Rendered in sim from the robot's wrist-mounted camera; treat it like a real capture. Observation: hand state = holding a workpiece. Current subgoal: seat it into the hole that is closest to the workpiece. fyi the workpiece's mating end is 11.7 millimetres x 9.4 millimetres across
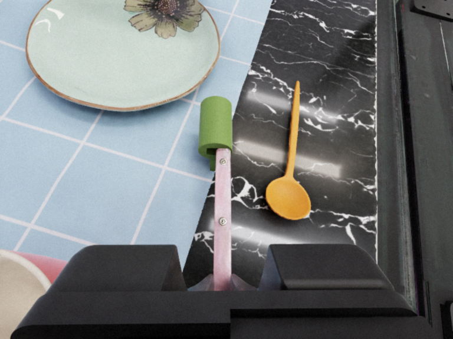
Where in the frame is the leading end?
(223, 150)
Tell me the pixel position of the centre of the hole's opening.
(215, 151)
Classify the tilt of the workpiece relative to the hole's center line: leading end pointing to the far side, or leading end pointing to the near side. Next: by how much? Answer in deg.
0°
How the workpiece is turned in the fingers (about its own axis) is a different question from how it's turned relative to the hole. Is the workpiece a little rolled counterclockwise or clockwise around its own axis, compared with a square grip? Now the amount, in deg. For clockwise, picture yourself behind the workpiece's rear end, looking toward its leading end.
Hard to tell from this view: somewhere between 11° clockwise and 22° counterclockwise. A closer look or another angle would help.
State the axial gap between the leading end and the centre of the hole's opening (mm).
0.6 mm
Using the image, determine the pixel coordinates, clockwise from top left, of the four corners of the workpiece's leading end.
(216, 147), (230, 147), (229, 153), (216, 152)
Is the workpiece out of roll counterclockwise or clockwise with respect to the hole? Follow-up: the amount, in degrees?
Can't tell exactly from this view: probably between 10° clockwise and 22° counterclockwise. A closer look or another angle would help.
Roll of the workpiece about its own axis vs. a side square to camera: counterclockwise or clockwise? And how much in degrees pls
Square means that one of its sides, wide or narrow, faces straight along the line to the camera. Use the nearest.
Can't tell exactly from this view: probably between 14° clockwise and 18° counterclockwise. I'd look again from closer, or from another side.
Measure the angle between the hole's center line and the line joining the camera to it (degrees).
62°
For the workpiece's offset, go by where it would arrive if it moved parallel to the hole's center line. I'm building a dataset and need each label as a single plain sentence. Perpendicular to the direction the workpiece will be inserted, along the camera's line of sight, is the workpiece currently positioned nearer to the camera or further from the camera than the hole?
It is positioned nearer to the camera.
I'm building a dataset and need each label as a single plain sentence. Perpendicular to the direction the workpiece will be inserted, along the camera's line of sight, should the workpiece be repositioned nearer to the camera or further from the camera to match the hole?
It should be repositioned further from the camera.
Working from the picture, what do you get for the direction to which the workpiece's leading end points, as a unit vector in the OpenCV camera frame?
[0.00, -0.91, 0.41]
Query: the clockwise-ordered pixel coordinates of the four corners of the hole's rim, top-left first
(206, 147), (224, 148), (223, 155), (206, 154)
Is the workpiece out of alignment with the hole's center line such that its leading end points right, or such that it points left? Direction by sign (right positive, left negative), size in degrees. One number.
0
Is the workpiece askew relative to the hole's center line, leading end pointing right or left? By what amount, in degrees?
0°
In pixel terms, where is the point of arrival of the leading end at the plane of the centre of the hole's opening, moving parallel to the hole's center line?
(223, 149)
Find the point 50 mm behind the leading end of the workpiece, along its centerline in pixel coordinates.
(222, 211)
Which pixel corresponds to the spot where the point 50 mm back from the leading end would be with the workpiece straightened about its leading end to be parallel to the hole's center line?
(222, 211)
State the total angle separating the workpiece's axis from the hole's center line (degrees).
0°
